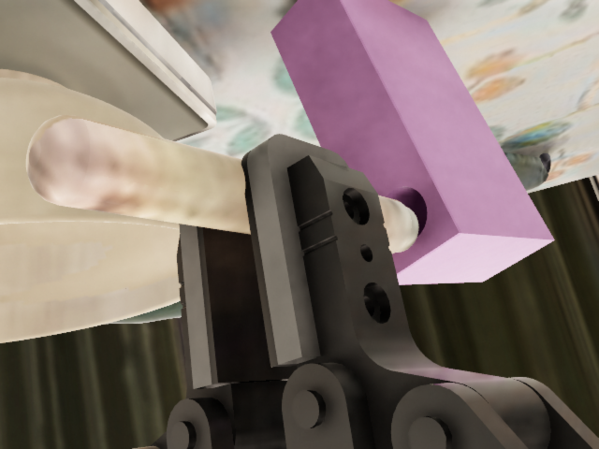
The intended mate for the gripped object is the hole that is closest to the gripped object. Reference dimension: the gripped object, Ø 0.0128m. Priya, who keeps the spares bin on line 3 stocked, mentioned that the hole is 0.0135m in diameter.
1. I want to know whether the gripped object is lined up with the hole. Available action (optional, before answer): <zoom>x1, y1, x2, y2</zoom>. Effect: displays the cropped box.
<zoom>320, 170, 490, 340</zoom>
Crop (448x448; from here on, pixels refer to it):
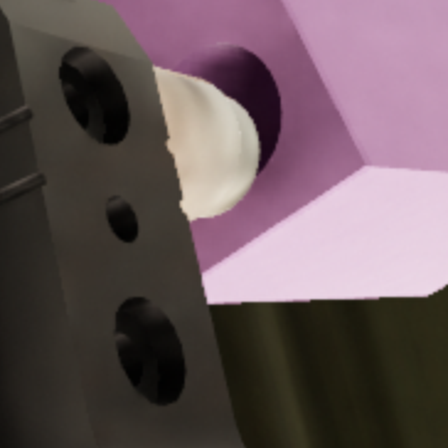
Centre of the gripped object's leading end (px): (213, 157)
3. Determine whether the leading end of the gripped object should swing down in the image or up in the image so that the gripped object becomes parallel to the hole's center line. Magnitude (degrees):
4° up
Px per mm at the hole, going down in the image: 11.1
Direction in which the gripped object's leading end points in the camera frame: [0.69, 0.12, 0.72]
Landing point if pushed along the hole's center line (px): (227, 158)
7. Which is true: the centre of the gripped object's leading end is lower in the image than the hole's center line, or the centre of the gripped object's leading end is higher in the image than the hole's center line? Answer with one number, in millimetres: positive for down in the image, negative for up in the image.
3.5
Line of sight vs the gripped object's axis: 35°
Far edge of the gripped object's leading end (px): (163, 152)
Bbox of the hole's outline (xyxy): [158, 43, 281, 192]
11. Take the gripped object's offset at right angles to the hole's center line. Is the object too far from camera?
No
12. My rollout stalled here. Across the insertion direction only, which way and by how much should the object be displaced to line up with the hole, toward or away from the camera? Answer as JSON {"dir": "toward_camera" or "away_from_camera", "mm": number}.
{"dir": "away_from_camera", "mm": 1.4}
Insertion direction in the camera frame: [0.70, 0.05, 0.71]
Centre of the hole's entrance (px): (217, 118)
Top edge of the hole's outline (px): (224, 42)
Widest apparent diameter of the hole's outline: 150 px
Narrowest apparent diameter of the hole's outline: 123 px
